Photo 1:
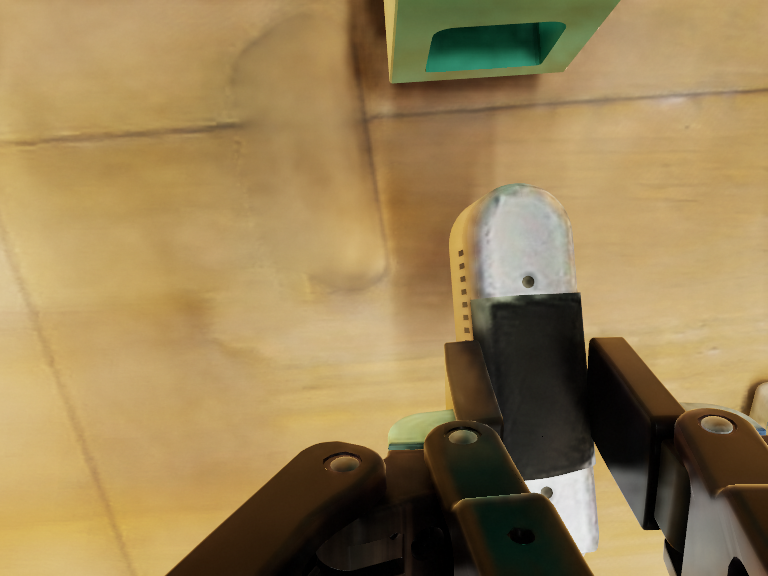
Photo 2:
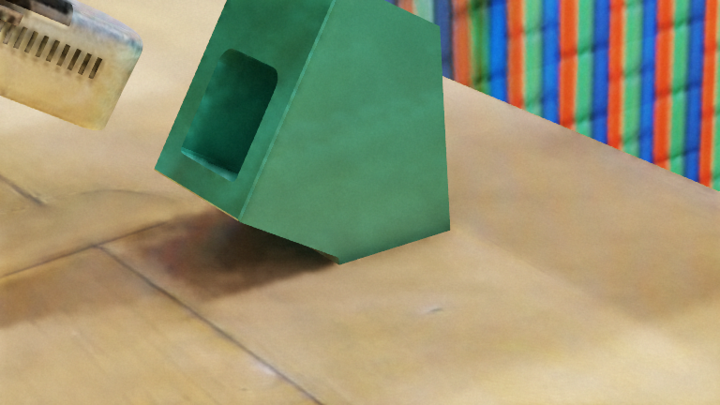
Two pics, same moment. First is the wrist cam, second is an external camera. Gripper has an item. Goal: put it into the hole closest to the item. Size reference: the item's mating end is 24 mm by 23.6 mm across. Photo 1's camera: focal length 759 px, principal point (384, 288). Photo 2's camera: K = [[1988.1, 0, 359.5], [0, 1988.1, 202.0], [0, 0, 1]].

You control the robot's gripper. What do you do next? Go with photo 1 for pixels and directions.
Roll the item 5 degrees counterclockwise, as seen from its back end. Shift the item 2.6 mm closer to the camera. Then slide it straight in.
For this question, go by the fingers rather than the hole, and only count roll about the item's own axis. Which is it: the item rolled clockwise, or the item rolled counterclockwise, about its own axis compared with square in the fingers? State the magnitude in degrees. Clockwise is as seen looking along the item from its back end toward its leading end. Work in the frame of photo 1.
Clockwise, 6 degrees
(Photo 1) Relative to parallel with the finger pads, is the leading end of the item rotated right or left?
Left
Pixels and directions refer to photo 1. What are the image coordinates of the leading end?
(504, 190)
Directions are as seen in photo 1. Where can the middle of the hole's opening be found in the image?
(491, 48)
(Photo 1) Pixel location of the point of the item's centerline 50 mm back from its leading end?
(523, 410)
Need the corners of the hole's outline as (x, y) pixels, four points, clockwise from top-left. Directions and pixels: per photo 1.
(433, 29), (571, 20), (540, 65), (424, 73)
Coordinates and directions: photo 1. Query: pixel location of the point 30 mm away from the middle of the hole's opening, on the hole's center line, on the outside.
(501, 180)
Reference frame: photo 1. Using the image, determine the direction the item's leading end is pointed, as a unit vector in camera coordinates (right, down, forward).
[-0.08, -1.00, 0.03]
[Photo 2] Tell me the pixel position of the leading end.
(120, 80)
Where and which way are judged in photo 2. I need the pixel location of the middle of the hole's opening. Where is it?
(229, 112)
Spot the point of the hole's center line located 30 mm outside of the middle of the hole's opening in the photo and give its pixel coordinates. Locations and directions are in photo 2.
(128, 72)
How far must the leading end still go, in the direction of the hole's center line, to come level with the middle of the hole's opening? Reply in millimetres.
31.8 mm
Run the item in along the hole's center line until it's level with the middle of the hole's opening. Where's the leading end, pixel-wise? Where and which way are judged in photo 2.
(227, 123)
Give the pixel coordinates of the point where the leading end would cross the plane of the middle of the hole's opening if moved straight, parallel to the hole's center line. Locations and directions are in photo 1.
(494, 52)
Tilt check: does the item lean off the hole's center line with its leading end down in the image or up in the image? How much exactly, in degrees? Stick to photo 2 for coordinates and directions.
0 degrees
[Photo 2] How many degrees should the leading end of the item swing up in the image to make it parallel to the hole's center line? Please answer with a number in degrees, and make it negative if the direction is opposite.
0
